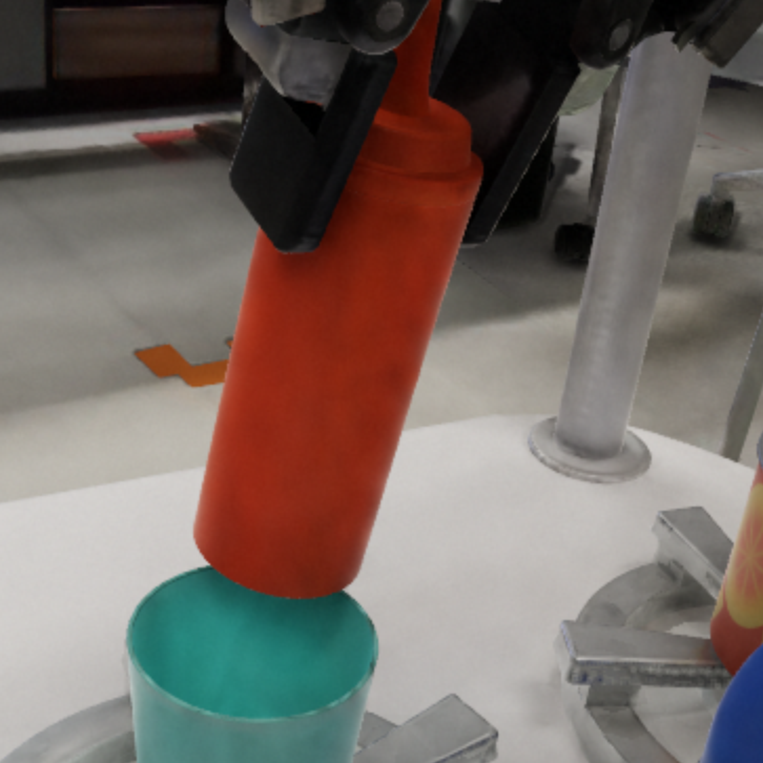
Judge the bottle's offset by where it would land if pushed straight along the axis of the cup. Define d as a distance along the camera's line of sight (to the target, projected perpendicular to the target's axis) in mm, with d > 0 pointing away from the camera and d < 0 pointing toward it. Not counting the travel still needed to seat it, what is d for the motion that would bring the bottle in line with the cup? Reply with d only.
-21.0
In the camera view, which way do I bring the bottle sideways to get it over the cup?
To the left
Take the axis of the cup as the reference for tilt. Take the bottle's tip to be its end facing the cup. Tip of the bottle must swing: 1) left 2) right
2
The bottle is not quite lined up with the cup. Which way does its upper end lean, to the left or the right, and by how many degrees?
To the right, 8.3°
